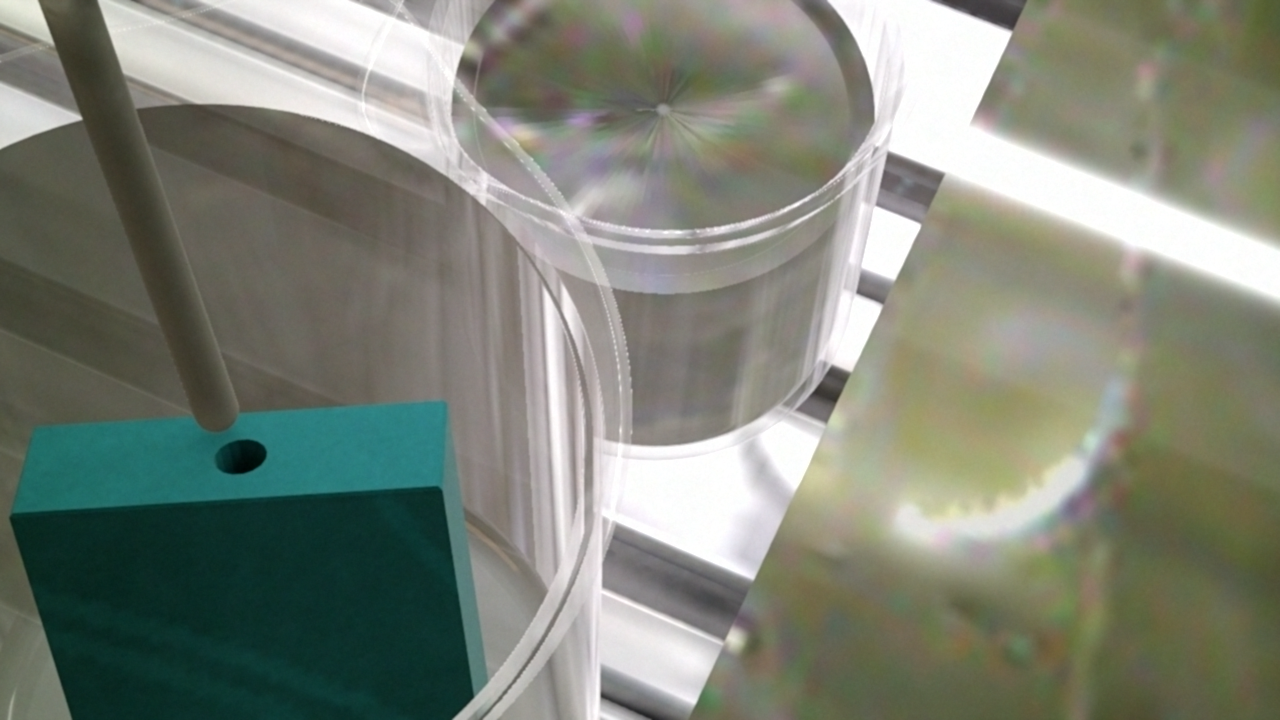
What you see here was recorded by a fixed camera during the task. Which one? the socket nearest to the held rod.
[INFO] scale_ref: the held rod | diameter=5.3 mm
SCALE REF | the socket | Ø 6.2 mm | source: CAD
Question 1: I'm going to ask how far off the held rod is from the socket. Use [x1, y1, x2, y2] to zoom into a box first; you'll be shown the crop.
[40, 180, 370, 510]
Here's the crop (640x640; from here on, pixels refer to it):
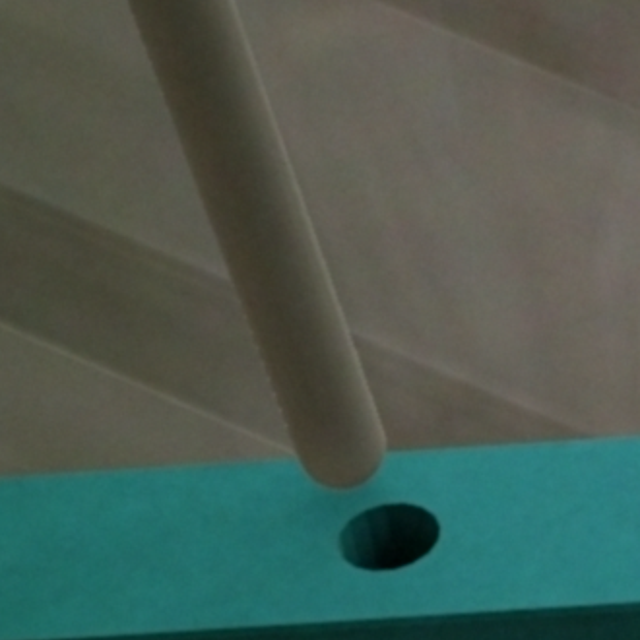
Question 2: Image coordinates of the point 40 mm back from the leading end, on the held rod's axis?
(190, 30)
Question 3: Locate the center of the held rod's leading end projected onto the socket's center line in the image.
(385, 520)
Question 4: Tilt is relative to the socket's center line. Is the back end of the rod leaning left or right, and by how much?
Left, 4°
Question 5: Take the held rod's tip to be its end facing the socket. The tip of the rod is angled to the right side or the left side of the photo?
It is angled to the right side.
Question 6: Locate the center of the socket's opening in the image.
(388, 536)
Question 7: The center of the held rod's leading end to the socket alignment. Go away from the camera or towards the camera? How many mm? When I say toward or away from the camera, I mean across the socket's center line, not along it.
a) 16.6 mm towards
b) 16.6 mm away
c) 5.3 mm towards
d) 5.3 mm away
c
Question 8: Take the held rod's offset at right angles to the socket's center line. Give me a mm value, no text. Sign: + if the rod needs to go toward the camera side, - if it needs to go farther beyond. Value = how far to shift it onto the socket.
5.3
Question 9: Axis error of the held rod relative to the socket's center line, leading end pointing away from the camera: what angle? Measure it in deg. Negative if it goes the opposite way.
12
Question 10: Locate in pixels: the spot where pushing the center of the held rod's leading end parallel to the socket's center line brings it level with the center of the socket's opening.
(354, 488)
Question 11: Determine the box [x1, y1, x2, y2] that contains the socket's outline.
[336, 503, 440, 571]
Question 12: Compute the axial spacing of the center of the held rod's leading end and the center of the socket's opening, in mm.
1.3 mm
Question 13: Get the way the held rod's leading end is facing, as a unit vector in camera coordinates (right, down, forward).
[0.08, 0.62, 0.78]
